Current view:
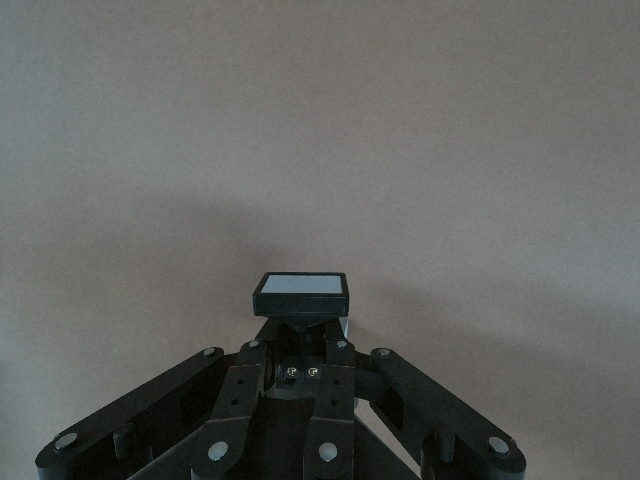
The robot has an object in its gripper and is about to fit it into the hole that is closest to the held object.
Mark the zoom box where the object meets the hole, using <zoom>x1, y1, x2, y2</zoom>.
<zoom>200, 250, 390, 440</zoom>
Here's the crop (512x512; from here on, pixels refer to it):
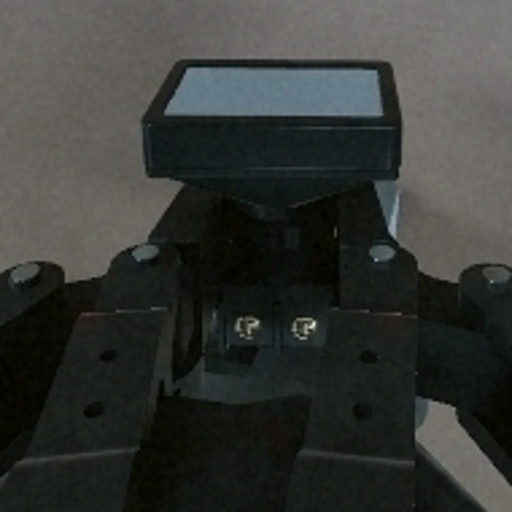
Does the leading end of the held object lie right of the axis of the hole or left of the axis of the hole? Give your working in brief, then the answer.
Leading end at (282, 317), hole at (203, 332)
Gap along the axis ≈ 5.7 mm
Pushed straight in, it lands at (280, 340)
Its miss has a component of 77.6 px right
Scale that way ≈ 4.22 px/mm
Offset = 77.6 / 4.22 = 18.4 mm
So: Right
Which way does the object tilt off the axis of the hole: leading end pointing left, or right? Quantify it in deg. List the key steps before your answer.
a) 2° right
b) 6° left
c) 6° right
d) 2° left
Leading end at (282, 317)
50 mm back along its center line: (278, 125)
If it were straight, that would be at (299, 108)
The difference has a component of 21.5 px left
At about 4.44 px/mm, that's 21.5 / 4.44 = 4.8 mm
Its rear end leans asin(4.8 / 50) = 6° that way, so its leading end points right
So: c
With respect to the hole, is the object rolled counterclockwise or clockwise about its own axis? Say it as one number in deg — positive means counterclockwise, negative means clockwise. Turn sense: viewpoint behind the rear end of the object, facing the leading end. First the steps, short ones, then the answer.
Across its leading end, its midline runs from (226, 316) to (338, 317)
Matched to the hole, that would run from (228, 308) to (337, 325)
So it's rolled about 11° counterclockwise
So: 11
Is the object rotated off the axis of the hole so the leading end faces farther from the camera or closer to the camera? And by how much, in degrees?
12° farther
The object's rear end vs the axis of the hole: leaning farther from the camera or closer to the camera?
Closer
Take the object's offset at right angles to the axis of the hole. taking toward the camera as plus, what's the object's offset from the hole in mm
+2.0 mm
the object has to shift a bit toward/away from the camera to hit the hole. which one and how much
away, 2.0 mm
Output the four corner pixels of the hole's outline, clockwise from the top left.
(170, 293), (277, 314), (243, 380), (119, 353)
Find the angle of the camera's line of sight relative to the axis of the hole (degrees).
59
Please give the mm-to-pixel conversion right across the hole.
4.2
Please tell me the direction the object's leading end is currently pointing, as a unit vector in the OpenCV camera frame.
[0.00, 0.96, 0.26]
